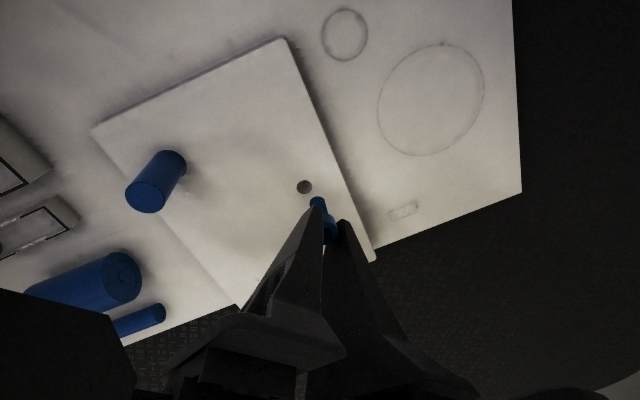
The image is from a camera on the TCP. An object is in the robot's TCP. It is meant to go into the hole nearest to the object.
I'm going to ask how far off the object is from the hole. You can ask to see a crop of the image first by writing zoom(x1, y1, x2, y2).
zoom(270, 140, 370, 240)
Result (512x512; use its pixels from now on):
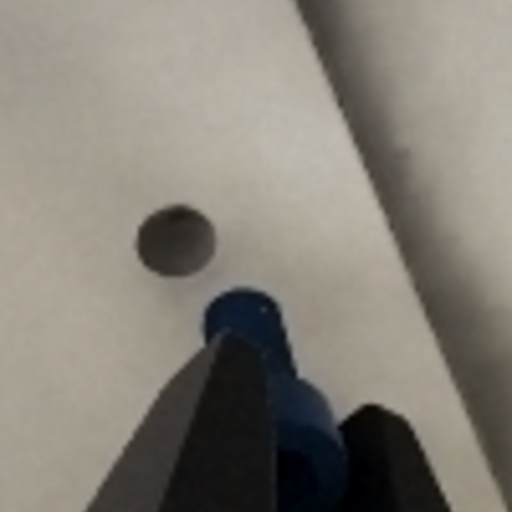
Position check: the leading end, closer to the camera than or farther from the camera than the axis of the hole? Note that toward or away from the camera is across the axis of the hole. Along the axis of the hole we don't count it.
closer
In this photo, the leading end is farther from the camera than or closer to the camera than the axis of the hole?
closer
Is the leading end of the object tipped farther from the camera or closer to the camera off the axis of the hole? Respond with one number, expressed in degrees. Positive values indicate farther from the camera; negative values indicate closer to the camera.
+1.5
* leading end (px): [241, 320]
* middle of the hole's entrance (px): [176, 243]
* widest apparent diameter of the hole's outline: 80 px
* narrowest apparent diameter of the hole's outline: 69 px
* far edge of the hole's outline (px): [183, 277]
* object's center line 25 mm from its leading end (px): [272, 461]
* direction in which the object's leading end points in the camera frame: [-0.12, -0.49, 0.86]
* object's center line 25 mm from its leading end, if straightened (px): [272, 467]
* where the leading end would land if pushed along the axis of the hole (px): [220, 221]
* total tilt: 1.5°
